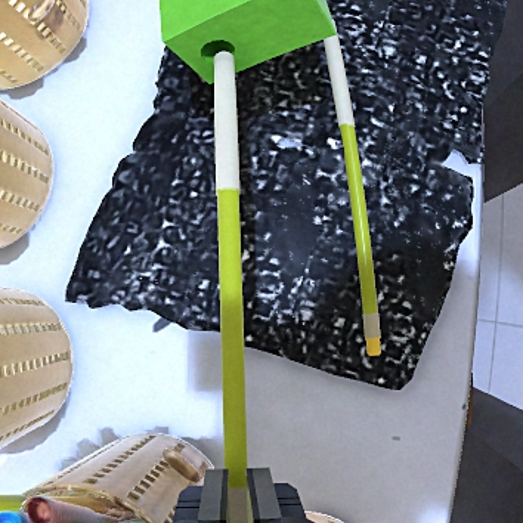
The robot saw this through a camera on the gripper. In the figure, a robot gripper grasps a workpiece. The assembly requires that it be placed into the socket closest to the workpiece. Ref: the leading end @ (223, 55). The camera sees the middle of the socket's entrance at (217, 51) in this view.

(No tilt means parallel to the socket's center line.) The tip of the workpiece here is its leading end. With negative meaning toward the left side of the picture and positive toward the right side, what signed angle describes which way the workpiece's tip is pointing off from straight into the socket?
+4.6°
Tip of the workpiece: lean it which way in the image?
Left
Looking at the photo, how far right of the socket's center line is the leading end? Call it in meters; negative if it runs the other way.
0.0020
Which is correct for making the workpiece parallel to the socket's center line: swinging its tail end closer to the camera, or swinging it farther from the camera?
closer
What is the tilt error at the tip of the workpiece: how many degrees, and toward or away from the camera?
1.6° toward the camera
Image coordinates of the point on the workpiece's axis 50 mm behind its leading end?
(227, 160)
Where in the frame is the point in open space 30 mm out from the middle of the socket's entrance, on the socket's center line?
(225, 107)
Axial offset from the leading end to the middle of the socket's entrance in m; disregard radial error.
0.0026 m
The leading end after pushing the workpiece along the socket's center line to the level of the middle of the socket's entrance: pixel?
(223, 51)
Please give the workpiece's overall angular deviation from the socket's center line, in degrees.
4.8 degrees
